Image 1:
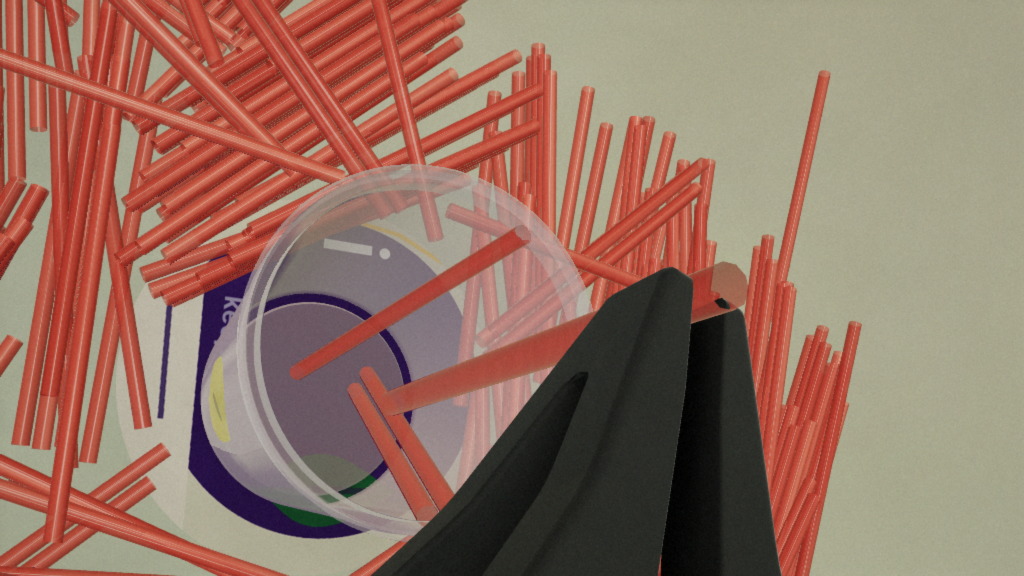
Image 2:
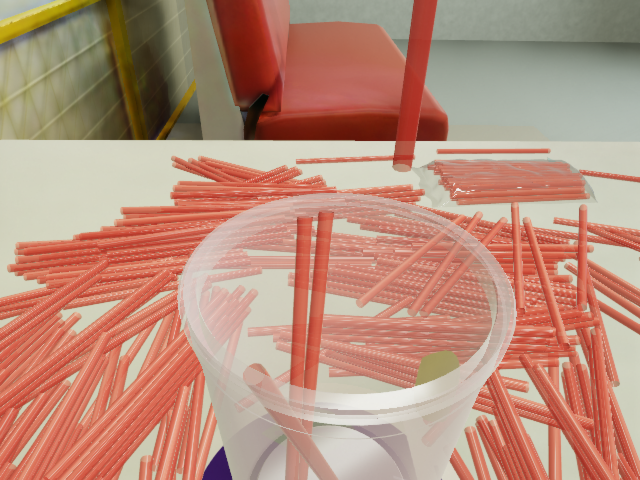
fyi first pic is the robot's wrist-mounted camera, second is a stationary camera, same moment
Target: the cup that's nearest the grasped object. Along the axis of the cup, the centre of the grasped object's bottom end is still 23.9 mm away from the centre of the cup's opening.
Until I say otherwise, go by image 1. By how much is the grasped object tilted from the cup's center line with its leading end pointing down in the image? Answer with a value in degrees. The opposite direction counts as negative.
1
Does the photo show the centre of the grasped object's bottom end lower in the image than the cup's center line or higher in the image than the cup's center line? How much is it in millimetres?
Lower, 8.7 mm
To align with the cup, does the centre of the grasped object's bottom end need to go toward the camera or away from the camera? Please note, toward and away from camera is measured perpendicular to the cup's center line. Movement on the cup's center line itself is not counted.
Away
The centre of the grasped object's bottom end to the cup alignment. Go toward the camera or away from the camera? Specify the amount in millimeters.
Away, 22.7 mm
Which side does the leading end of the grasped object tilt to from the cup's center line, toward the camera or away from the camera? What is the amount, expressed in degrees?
0°
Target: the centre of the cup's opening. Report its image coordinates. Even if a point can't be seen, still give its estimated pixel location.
[433, 347]
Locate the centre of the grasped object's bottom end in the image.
[391, 403]
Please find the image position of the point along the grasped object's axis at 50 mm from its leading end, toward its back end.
[477, 373]
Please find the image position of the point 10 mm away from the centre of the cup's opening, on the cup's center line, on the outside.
[447, 341]
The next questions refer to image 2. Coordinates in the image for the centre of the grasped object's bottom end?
[401, 167]
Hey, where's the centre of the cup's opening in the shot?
[345, 271]
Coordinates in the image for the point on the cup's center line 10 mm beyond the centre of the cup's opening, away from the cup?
[347, 242]
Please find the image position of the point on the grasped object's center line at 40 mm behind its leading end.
[423, 17]
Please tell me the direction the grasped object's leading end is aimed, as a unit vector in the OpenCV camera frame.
[-0.03, 0.82, 0.58]
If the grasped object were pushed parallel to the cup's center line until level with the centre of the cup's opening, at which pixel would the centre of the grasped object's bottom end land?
[392, 236]
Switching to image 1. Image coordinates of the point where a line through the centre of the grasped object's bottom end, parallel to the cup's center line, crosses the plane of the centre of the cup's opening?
[361, 412]
